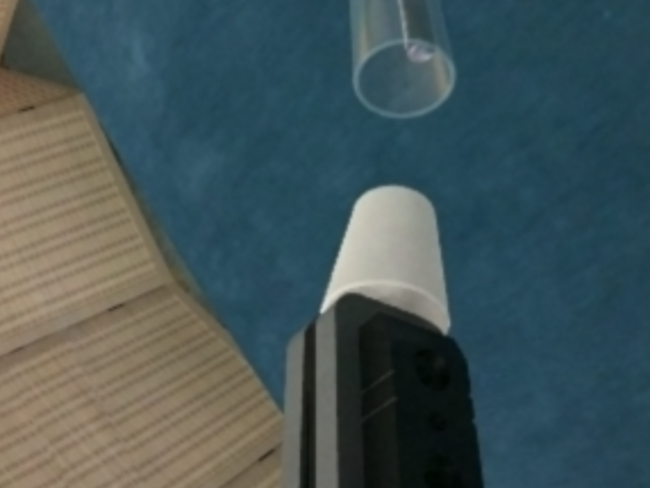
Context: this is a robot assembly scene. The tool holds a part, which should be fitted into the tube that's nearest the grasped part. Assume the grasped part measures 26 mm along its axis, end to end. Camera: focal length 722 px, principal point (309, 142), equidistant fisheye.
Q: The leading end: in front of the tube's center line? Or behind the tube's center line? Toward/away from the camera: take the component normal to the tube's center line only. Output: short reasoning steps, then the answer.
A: Leading end at (394, 213), tube at (405, 81)
Gap along the axis ≈ 27.4 mm
Pushed straight in, it lands at (386, 114)
Its miss has a component of 31.2 px away from the viewer
Scale that way ≈ 3.63 px/mm
Offset = 31.2 / 3.63 = 8.6 mm
Answer: Behind
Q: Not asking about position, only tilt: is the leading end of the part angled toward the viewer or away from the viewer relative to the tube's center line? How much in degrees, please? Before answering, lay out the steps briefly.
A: Leading end at (394, 213)
20 mm back along its center line: (386, 297)
If it were straight, that would be at (400, 304)
The difference has a component of 7.0 px toward the viewer
At about 3.25 px/mm, that's 7.0 / 3.25 = 2.2 mm
Its rear end leans asin(2.2 / 20) = 6° that way, so its leading end points away from the viewer
Answer: 6° away
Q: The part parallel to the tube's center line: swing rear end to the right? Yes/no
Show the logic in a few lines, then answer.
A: Leading end at (394, 213)
20 mm back along its center line: (386, 297)
If it were straight, that would be at (400, 304)
The difference has a component of 13.1 px to the left
At about 5.99 px/mm, that's 13.1 / 5.99 = 2.2 mm
Its rear end leans asin(2.2 / 20) = 6° that way, so its leading end points to the right
Answer: Yes
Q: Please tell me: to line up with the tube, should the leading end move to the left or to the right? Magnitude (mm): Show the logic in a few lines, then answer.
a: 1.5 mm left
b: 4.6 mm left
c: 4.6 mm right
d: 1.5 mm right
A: Leading end at (394, 213), tube at (405, 81)
Gap along the axis ≈ 27.4 mm
Pushed straight in, it lands at (386, 114)
Its miss has a component of 22.0 px to the left
Scale that way ≈ 4.8 px/mm
Offset = 22.0 / 4.8 = 4.6 mm
Answer: c
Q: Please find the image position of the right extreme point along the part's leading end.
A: (435, 212)
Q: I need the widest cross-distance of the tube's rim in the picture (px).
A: 91
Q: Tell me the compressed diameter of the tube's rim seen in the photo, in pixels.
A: 70
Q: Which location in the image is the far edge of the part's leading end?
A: (397, 242)
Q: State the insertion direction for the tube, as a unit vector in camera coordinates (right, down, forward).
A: [0.02, -0.70, 0.72]
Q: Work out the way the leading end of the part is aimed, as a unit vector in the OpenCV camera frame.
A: [0.15, -0.62, 0.77]
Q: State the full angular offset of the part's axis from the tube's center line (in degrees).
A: 9
